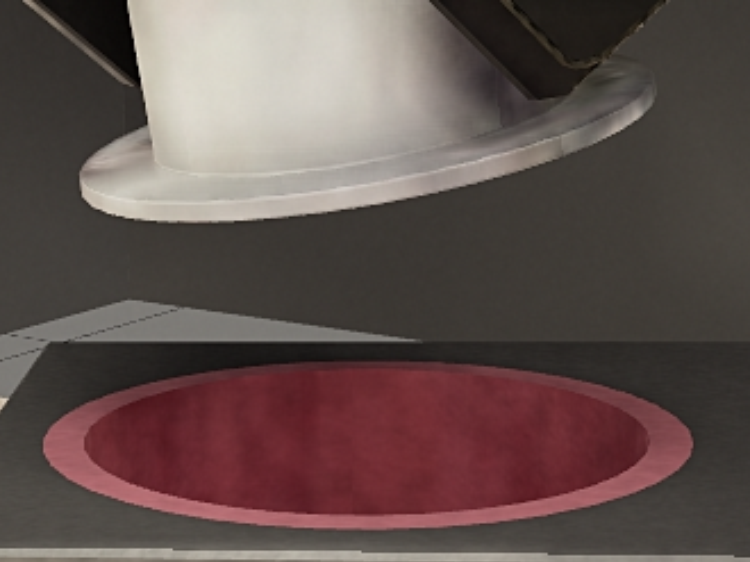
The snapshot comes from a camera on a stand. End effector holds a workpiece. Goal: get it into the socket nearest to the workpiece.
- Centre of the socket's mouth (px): (363, 434)
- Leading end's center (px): (364, 146)
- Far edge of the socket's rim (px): (363, 367)
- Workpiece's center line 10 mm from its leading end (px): (348, 47)
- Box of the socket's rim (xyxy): [83, 369, 647, 515]
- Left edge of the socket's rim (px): (84, 434)
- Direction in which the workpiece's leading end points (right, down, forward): [0.19, 0.92, 0.33]
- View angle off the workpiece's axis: 79°
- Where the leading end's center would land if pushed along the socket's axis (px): (363, 434)
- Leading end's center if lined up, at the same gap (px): (363, 146)

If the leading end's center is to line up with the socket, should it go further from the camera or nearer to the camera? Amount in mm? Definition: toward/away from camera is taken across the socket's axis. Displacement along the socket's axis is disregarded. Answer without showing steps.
Further, 0.2 mm

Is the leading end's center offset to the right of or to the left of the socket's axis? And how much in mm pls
Right, 0.1 mm

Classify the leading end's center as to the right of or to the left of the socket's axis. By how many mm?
Right, 0.1 mm

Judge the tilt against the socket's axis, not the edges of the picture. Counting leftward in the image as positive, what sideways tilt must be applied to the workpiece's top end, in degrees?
-9°

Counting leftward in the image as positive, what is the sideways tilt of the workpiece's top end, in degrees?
9°

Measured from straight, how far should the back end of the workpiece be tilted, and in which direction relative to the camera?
3°, away from the camera

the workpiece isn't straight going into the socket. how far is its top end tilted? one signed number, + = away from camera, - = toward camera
-3°
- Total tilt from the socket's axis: 10°
